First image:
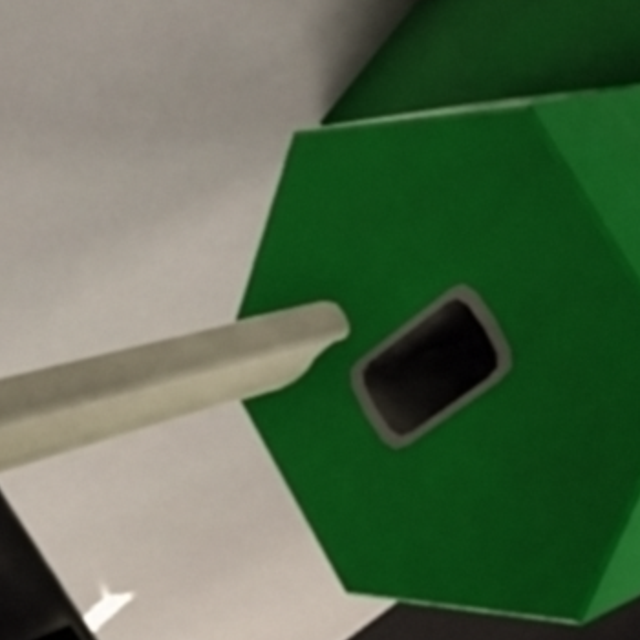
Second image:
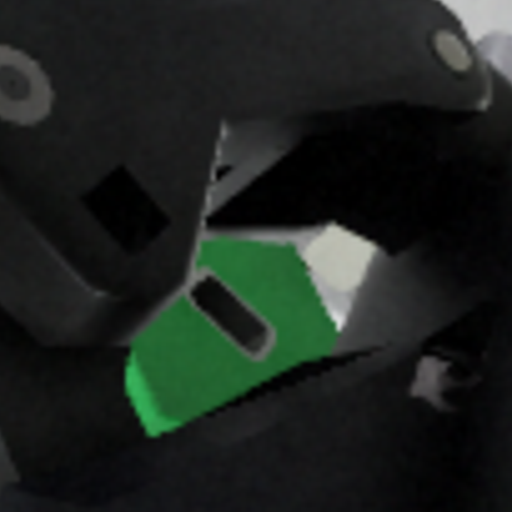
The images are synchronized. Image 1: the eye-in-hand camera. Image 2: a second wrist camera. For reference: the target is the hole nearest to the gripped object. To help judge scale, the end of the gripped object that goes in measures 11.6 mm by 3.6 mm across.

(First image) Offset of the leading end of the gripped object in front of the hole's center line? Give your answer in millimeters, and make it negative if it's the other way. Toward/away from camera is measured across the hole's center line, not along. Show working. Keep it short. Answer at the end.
The first image: leading end at (319, 340), hole at (428, 369)
The second image: leading end at (321, 272), hole at (230, 314)
Let g be the gap along the axis, d the offset away from the first image's camera, and s the offset downward in the first image
s ≈ -5.4 mm
In the first image it looks 8.4 mm out along the axis: 0.62 g + 0.79 d + 0.02 s = 8.4
In the second image it looks 4.0 mm across the axis (down is positive): -1.0 d - 0.09 s = 4.0
Solving: g = 18.2 mm, d = -3.5 mm
Final answer: 3.5

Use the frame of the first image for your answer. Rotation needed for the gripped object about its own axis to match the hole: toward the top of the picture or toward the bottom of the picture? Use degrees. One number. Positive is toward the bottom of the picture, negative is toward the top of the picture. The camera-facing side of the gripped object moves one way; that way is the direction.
2

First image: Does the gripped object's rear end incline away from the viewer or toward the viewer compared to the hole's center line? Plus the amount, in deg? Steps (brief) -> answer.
If it were straight, the gripped object would be seen about 41° from end-on
It's seen about 40° from end-on
Its rear end leans 41 - 40 = 1° toward the viewer, so its leading end points away from the viewer
Final answer: 1 deg toward

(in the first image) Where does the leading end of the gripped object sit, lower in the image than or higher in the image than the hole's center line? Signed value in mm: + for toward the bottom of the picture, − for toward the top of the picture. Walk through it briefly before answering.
Leading end at (319, 340), hole at (428, 369)
Gap along the axis ≈ 18.2 mm
Pushed straight in, it lands at (440, 307)
Its miss has a component of 55.7 px toward the top of the picture
Scale that way ≈ 10.31 px/mm
Offset = 55.7 / 10.31 = 5.4 mm
Final answer: -5.4

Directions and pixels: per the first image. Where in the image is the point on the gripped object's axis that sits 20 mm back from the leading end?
(167, 382)

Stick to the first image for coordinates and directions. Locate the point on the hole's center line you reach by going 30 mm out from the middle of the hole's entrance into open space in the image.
(220, 433)

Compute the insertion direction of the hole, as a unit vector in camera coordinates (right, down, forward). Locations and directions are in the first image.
[0.73, -0.19, 0.66]

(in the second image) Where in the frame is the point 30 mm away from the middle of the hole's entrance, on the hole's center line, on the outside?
(335, 231)

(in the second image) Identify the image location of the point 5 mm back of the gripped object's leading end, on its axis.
(340, 258)

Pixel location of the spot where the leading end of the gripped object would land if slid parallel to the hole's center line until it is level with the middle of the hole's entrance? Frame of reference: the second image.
(259, 319)
